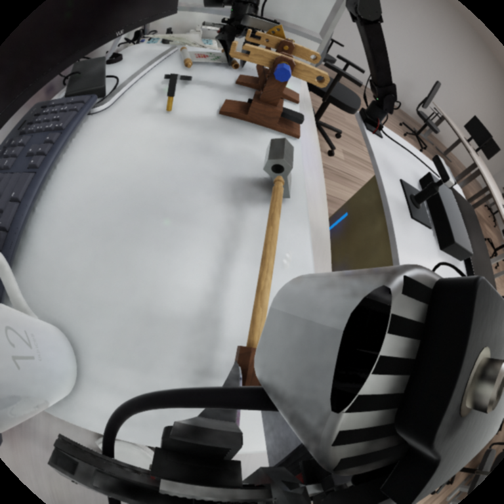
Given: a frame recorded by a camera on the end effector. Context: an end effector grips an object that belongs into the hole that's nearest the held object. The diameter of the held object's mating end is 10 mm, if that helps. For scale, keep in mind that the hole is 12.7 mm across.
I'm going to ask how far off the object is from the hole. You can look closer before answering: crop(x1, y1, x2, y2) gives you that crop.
crop(220, 110, 320, 210)
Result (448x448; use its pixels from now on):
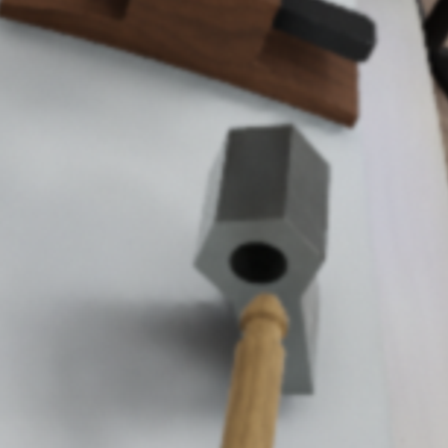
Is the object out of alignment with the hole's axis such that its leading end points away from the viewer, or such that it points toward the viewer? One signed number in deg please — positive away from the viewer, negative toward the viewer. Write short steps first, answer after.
If it were straight, the object would be seen about 45° from end-on
It's seen about 44° from end-on
Its tail end leans 45 - 44 = 1° toward the viewer, so its leading end points away from the viewer
So: +1
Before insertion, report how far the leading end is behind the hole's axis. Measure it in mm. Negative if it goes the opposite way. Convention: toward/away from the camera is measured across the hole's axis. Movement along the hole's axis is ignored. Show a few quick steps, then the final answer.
Leading end at [266, 302], hole at [258, 263]
Gap along the axis ≈ 9.3 mm
Pushed straight in, it lands at [269, 273]
Its miss has a component of 8.1 px away from the viewer
Scale that way ≈ 3.28 px/mm
Offset = 8.1 / 3.28 = 2.5 mm
So: +2.5
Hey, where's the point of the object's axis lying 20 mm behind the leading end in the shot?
[257, 371]
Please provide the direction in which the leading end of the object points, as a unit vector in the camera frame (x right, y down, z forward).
[0.17, -0.88, 0.44]
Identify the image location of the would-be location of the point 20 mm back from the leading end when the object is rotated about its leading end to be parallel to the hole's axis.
[259, 372]
